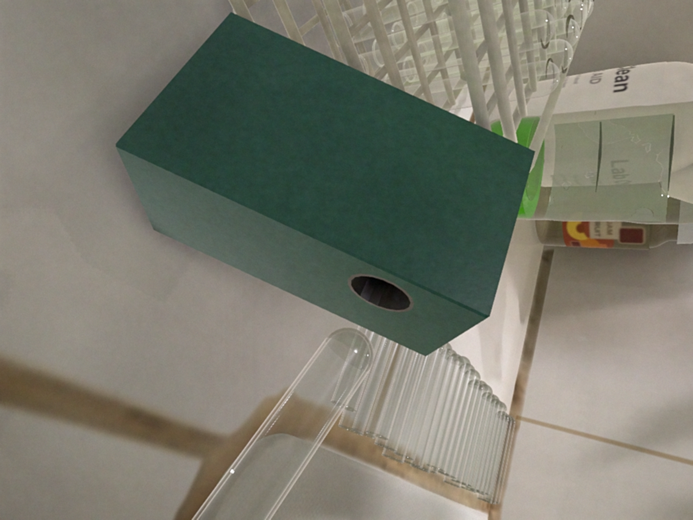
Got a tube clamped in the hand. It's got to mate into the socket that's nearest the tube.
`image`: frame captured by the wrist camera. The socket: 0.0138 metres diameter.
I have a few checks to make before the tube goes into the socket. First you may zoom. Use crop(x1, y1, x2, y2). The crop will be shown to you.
crop(190, 210, 500, 520)
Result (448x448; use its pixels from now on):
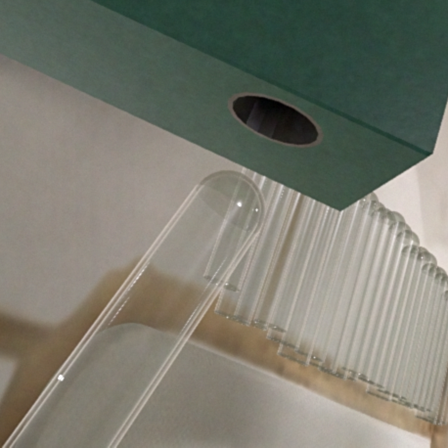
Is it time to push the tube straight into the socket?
No. Tilt the tube's back end 12° to the right, pivoting on its leading end. Move the tube 3.5 mm nearer to the camera. Then guide it straight in.
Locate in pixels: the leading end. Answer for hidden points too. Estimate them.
x=248, y=178
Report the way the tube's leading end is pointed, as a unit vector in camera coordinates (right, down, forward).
[0.57, -0.72, 0.41]
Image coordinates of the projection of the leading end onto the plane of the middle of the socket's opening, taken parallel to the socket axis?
x=268, y=128
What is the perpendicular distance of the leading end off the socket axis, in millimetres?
3.6
